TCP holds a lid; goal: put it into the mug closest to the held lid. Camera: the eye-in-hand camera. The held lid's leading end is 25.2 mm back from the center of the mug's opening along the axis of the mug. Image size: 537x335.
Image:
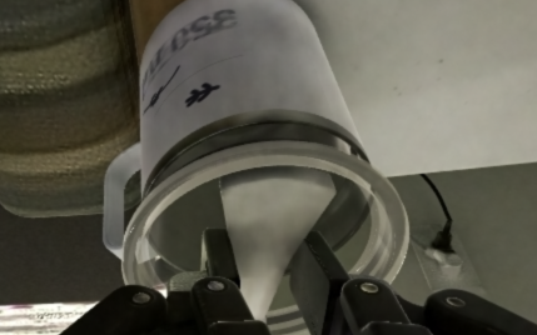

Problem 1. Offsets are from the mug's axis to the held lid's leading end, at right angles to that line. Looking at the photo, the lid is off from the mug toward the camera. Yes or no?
Yes

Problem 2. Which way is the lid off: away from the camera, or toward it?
toward

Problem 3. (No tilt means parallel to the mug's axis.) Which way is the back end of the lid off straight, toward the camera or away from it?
Toward the camera, by 5°.

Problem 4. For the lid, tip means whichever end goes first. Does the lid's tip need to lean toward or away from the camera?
It needs to lean toward the camera.

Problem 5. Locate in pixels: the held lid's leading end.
(257, 245)

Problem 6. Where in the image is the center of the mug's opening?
(256, 216)

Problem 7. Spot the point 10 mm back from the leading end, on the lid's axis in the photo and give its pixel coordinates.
(260, 267)

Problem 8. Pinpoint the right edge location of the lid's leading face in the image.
(388, 220)

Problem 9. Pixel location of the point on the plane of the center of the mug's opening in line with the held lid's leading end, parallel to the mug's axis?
(247, 192)

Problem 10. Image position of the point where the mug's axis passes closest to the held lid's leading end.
(266, 268)
